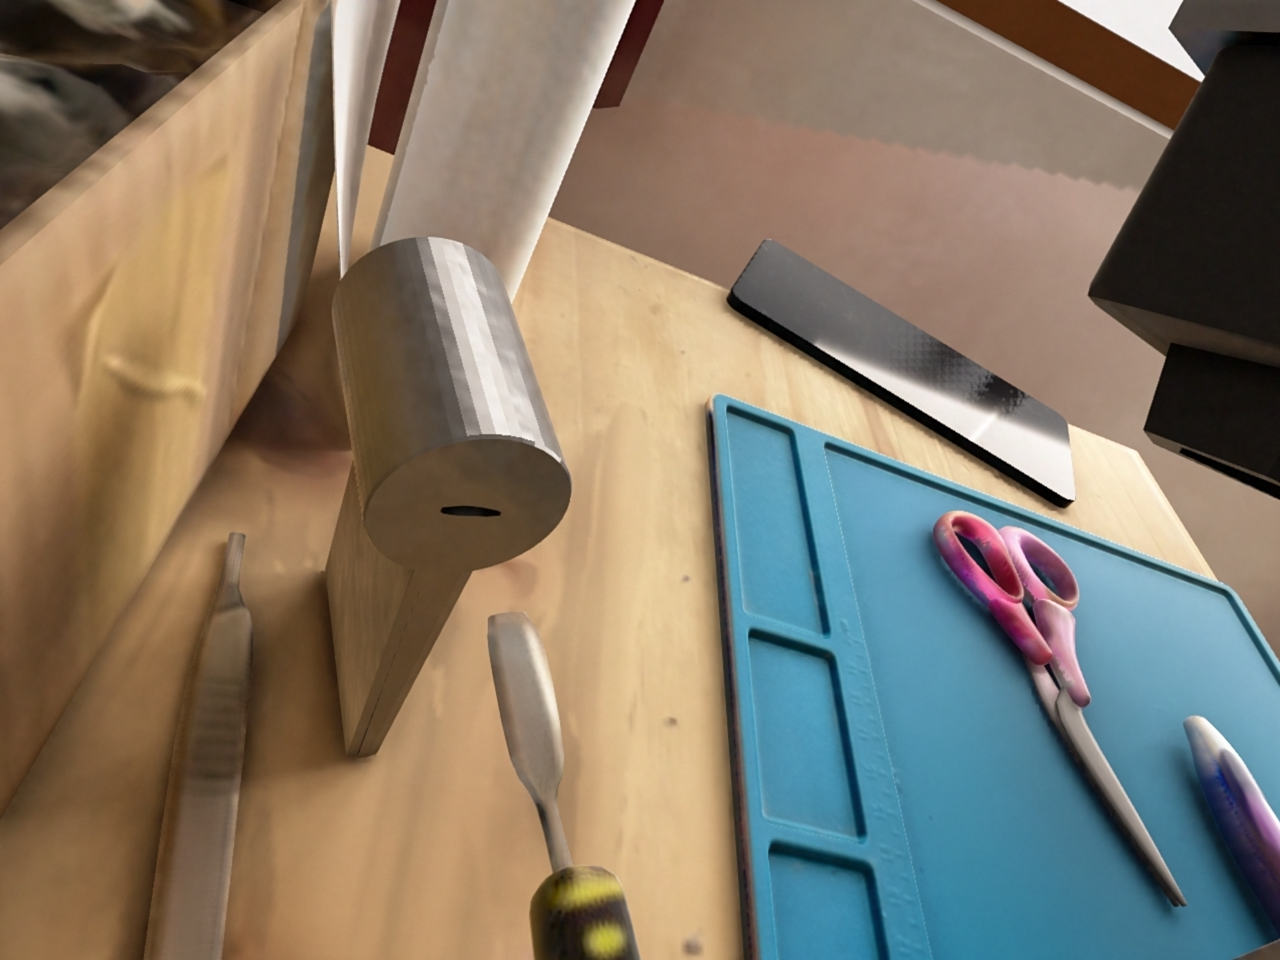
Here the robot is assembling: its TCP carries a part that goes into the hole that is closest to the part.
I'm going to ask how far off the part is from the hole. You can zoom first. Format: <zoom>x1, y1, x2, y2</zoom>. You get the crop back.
<zoom>360, 460, 730, 830</zoom>
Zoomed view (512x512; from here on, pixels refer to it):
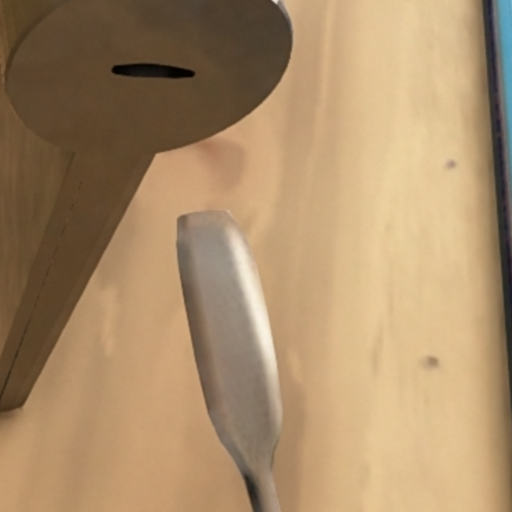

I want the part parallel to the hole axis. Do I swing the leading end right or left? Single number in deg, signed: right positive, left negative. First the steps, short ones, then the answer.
Leading end at (204, 211)
20 mm back along its center line: (250, 398)
If it were straight, that would be at (251, 397)
The difference has a component of 1.8 px left
At about 11.47 px/mm, that's 1.8 / 11.47 = 0.2 mm
Its tail end leans asin(0.2 / 20) = 1° that way, so its leading end points right
So: -1

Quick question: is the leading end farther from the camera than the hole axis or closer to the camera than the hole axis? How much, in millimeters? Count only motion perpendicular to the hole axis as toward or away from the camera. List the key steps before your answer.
Leading end at (204, 211), hole at (154, 70)
Gap along the axis ≈ 14.9 mm
Pushed straight in, it lands at (174, 94)
Its miss has a component of 27.9 px farther from the camera
Scale that way ≈ 5.93 px/mm
Offset = 27.9 / 5.93 = 4.7 mm
So: farther, 4.7 mm

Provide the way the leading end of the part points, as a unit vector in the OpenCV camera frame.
[-0.29, -0.74, 0.60]

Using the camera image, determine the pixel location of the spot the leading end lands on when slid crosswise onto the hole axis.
(184, 189)

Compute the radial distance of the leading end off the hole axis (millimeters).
4.9 mm
